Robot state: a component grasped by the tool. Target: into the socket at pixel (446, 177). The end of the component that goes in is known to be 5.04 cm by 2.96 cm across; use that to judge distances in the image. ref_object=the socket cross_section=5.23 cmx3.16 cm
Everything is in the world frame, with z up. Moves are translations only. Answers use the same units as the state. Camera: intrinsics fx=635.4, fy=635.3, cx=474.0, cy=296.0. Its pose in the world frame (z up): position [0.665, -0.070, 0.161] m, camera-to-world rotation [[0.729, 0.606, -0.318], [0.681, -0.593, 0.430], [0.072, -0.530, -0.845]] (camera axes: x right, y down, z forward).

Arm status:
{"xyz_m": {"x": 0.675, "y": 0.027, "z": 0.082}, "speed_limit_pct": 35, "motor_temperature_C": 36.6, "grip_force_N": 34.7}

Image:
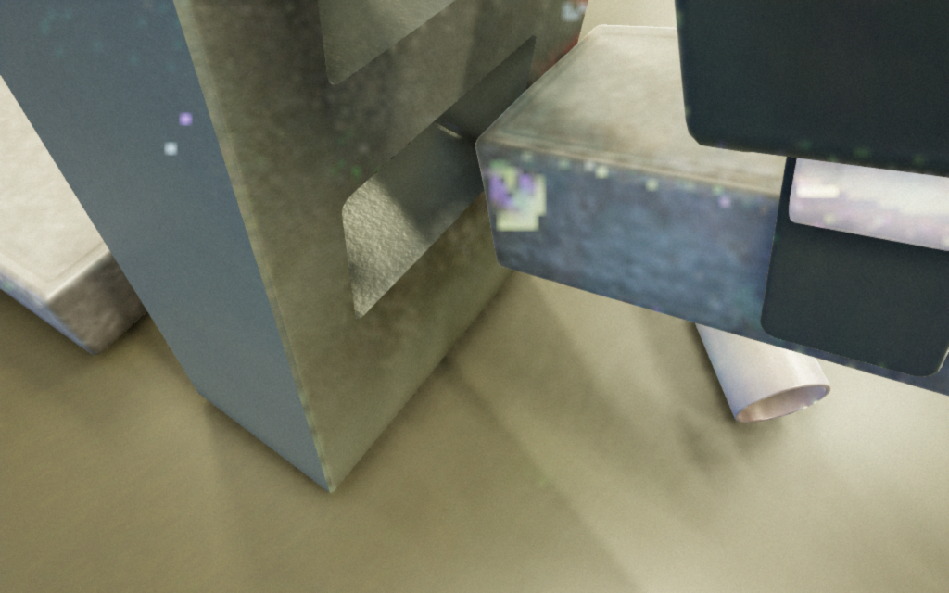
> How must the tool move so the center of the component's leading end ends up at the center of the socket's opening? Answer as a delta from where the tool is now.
{"x": -0.001, "y": -0.029, "z": 0.010}
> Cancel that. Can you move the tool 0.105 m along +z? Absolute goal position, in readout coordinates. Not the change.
{"x": 0.675, "y": 0.027, "z": 0.187}
